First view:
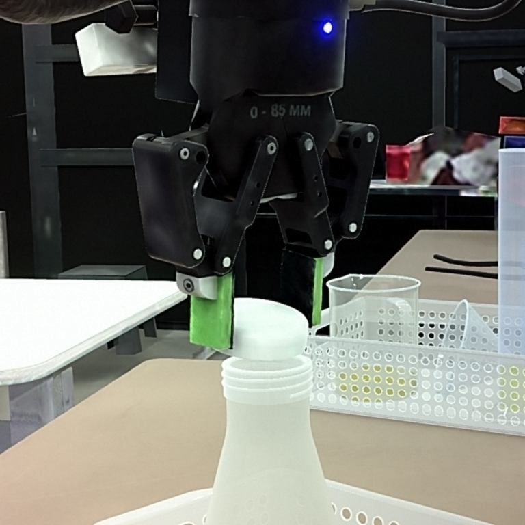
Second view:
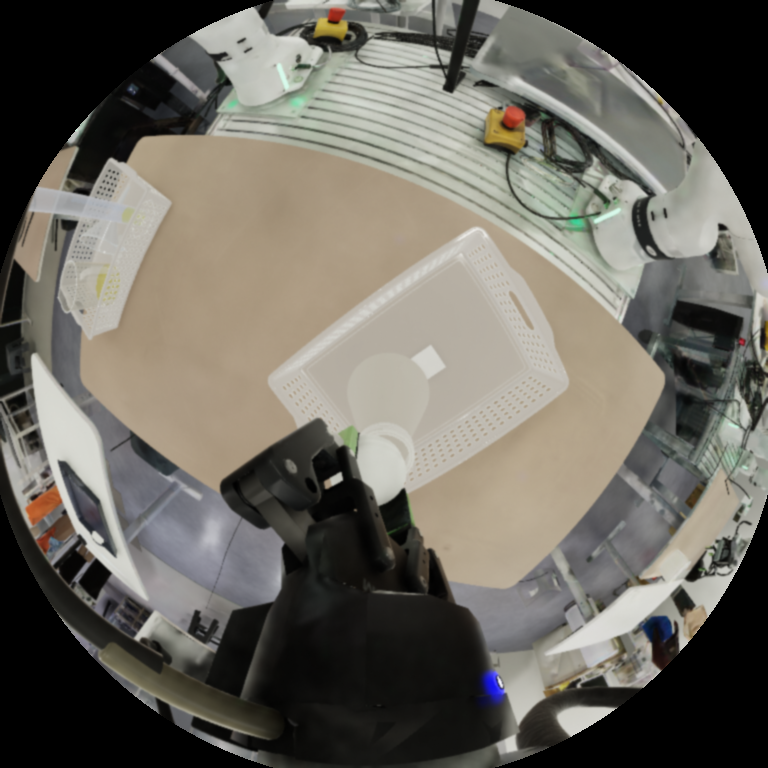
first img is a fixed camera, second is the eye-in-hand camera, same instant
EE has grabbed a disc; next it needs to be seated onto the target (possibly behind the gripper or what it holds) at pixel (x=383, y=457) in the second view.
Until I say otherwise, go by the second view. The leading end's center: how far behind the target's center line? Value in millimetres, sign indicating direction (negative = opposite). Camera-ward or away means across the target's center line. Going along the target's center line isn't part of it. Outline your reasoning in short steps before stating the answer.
The second view: leading end at [367, 468], target at [383, 457]
The first view: leading end at [254, 341], target at [267, 361]
Let g be the gap along the axis, d the offset away from the second view's camera, and s the offset to the right in the second view
s ≈ -11.1 mm
In the second view it looks 8.6 mm out along the axis: 0.52 g + 0.85 d + 0.04 s = 8.6
In the first view it looks 10.4 mm out along the axis: 0.97 g - 0.02 d - 0.23 s = 10.4
Solving: g = 8.2 mm, d = 5.6 mm
Answer: +5.6
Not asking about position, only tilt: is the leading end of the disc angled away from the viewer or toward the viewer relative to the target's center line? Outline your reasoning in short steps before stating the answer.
Leading end at [367, 468]
10 mm back along its center line: [368, 474]
If it were straight, that would be at [365, 476]
The difference has a component of 1.4 px toward the viewer
At about 1.17 px/mm, that's 1.4 / 1.17 = 1.2 mm
Its back end leans asin(1.2 / 10) = 7° that way, so its leading end points away from the viewer
Answer: Away
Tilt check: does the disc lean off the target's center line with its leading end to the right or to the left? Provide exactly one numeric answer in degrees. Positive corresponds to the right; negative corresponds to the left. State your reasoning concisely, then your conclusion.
Leading end at [367, 468]
10 mm back along its center line: [368, 474]
If it were straight, that would be at [365, 476]
The difference has a component of 2.3 px to the right
At about 1.46 px/mm, that's 2.3 / 1.46 = 1.6 mm
Its back end leans asin(1.6 / 10) = 9° that way, so its leading end points to the left
Answer: -9
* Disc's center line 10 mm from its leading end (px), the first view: [256, 322]
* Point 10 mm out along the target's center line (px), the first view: [266, 342]
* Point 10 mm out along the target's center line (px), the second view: [383, 464]
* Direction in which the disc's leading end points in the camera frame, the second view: [-0.14, -0.17, 0.98]
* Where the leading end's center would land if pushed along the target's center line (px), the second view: [368, 462]
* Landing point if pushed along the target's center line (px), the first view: [254, 357]
